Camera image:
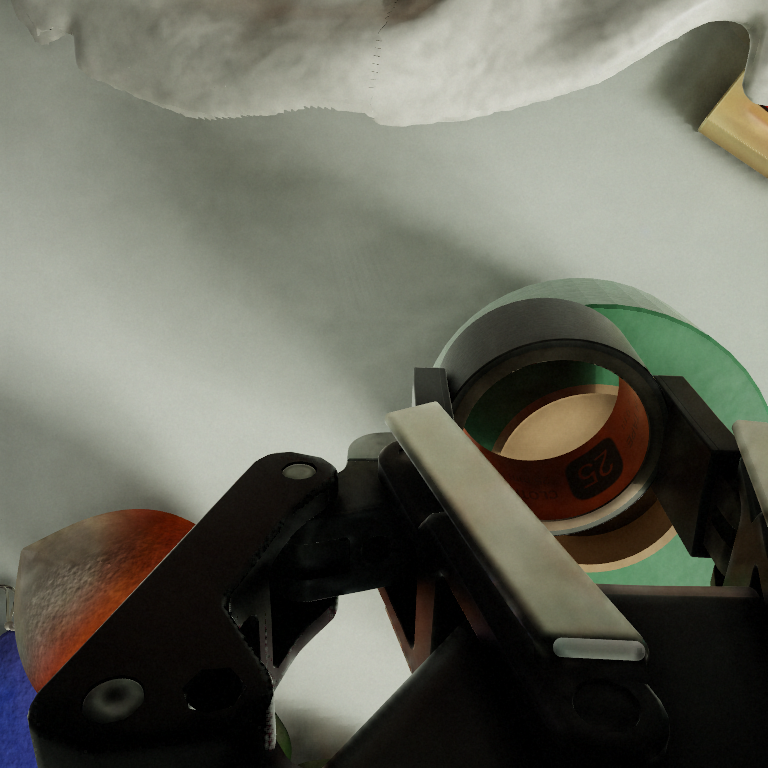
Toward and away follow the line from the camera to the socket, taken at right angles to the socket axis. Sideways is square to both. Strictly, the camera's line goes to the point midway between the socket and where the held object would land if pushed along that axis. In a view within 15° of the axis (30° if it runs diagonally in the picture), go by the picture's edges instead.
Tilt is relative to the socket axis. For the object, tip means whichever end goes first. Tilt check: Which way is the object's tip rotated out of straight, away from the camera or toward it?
The tip is rotated 9° toward the camera.
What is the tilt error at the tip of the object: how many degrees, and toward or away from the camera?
9° toward the camera
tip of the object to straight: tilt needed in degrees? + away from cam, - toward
+9°
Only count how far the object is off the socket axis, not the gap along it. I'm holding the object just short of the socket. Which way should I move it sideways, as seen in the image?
Right.
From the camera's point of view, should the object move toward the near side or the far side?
Toward the far side.
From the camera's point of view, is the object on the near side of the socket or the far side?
The near side.
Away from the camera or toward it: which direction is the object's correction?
Away from the camera.
